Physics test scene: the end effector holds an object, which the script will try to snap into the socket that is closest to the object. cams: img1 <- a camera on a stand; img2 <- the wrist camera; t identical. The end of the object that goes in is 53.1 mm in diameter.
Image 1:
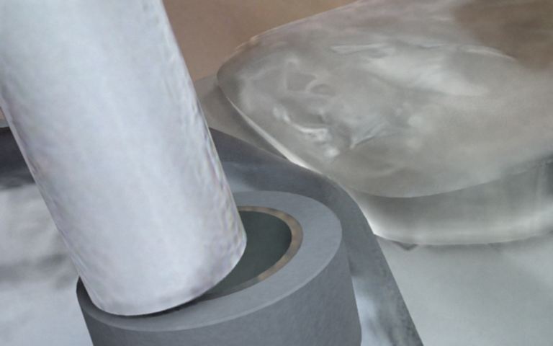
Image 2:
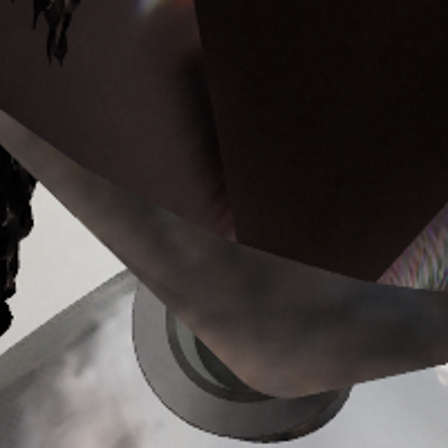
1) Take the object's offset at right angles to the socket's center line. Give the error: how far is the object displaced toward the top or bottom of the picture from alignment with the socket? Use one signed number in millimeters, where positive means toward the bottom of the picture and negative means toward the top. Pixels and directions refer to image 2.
+3.8 mm
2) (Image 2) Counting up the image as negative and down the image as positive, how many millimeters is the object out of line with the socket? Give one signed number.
+3.8 mm
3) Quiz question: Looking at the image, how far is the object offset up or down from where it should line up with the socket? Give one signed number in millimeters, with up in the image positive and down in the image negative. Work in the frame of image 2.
-3.8 mm
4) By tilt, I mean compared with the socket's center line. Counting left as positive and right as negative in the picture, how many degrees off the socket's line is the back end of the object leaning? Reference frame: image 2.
-6°
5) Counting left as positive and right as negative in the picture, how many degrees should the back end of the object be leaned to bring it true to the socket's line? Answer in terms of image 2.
6°
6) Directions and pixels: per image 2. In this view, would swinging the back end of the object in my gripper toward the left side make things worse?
No
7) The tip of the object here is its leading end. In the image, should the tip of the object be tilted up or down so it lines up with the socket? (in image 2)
down
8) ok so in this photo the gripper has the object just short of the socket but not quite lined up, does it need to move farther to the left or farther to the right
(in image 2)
farther to the left
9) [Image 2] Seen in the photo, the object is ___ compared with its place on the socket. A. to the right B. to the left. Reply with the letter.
A
